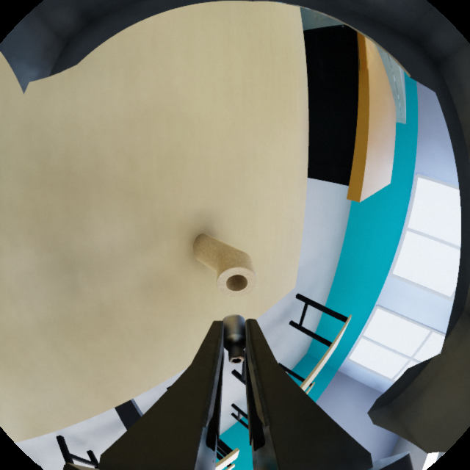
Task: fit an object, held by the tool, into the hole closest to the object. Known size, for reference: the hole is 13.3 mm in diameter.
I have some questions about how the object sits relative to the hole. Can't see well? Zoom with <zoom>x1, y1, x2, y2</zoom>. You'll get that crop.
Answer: <zoom>150, 220, 310, 380</zoom>
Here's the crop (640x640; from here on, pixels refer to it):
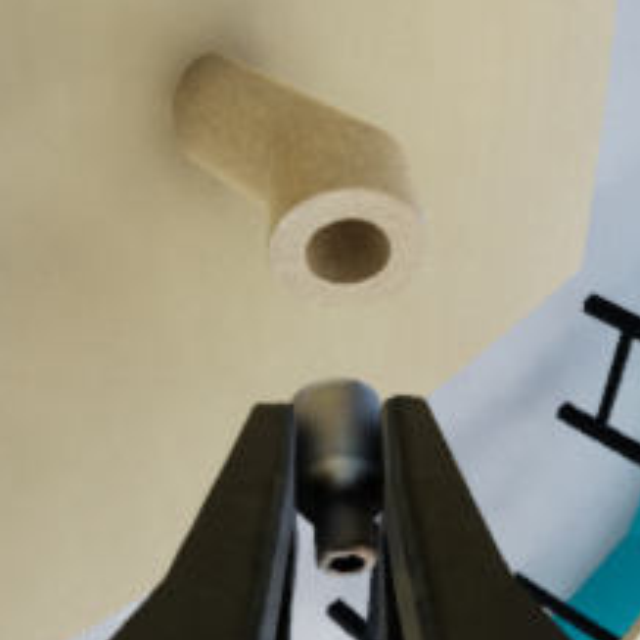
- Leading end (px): (334, 404)
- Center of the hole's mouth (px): (348, 252)
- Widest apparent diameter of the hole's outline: 87 px
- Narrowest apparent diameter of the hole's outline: 65 px
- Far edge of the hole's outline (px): (350, 284)
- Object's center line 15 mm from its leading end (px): (342, 502)
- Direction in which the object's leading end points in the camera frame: [-0.07, -0.47, 0.88]
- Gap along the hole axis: 26.9 mm
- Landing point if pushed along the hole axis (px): (323, 263)
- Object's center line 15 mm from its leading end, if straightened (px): (342, 502)

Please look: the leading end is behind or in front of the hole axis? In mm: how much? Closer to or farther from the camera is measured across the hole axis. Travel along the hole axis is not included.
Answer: 1.8 mm behind

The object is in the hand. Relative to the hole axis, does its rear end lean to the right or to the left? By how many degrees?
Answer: 0 degrees

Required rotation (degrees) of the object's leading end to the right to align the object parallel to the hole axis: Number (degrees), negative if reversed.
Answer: 0

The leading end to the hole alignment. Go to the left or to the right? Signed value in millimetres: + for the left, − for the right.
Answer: -3.9

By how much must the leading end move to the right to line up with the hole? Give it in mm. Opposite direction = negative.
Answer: 3.9
